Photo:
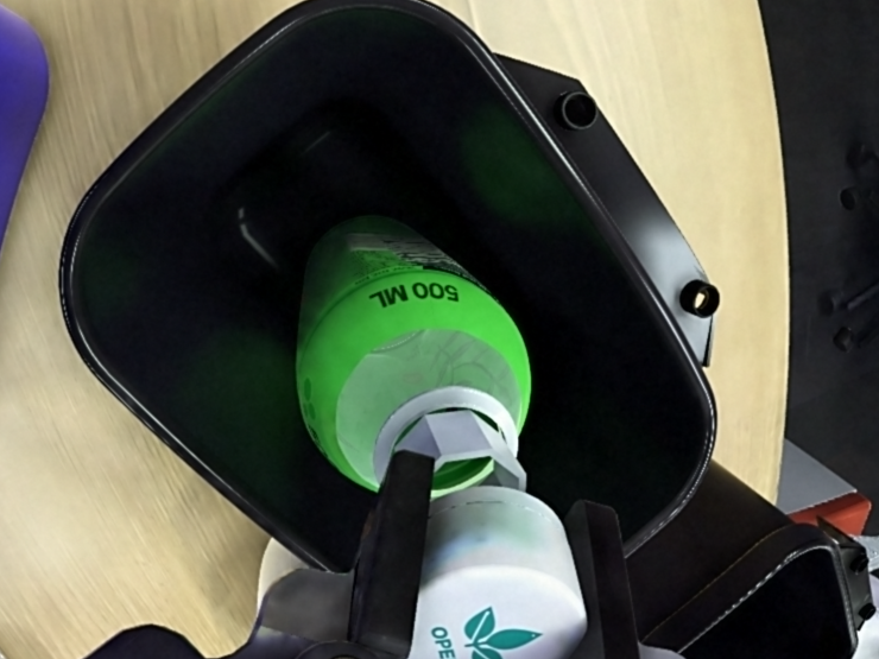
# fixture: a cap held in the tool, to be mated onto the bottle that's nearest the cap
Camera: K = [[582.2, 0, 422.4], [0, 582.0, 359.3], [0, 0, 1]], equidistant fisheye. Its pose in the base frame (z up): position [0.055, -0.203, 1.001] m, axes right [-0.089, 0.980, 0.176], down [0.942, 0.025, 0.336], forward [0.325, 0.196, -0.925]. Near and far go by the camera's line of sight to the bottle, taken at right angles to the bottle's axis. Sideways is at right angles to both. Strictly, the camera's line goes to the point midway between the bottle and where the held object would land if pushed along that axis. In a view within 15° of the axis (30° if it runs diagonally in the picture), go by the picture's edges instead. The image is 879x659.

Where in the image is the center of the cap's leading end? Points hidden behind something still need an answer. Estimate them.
(482, 555)
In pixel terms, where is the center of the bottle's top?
(468, 504)
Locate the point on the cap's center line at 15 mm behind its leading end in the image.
(487, 616)
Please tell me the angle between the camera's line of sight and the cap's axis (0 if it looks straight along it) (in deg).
39
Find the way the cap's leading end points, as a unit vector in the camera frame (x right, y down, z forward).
[0.03, -0.34, 0.94]
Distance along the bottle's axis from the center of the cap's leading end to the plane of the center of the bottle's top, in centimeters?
1.23 cm
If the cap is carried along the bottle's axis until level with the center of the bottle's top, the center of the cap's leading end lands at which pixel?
(465, 516)
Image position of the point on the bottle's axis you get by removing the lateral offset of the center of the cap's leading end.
(485, 543)
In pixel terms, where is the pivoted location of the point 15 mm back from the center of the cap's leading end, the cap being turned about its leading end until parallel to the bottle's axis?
(507, 614)
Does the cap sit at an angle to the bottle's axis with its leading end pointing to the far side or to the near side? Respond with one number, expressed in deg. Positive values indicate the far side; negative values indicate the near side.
4
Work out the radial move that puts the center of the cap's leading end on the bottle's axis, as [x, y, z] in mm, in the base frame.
[-2.8, 0.2, 0.0]
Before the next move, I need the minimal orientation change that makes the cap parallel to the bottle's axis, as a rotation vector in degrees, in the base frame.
[-12, -1, 0]
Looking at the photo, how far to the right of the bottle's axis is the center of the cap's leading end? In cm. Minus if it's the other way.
-0.14
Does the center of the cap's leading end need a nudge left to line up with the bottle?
no
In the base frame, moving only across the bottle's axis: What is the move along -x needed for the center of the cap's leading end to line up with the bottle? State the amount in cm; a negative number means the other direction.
0.28
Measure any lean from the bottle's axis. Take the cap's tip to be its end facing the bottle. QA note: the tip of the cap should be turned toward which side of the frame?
Left
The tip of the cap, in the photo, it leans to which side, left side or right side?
right
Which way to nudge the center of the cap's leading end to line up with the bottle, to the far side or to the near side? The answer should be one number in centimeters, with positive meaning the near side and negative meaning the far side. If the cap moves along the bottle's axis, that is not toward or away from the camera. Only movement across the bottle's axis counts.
0.24
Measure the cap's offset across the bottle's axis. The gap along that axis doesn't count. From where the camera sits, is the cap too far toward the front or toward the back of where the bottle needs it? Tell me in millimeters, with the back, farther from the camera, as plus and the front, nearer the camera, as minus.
+2.4 mm
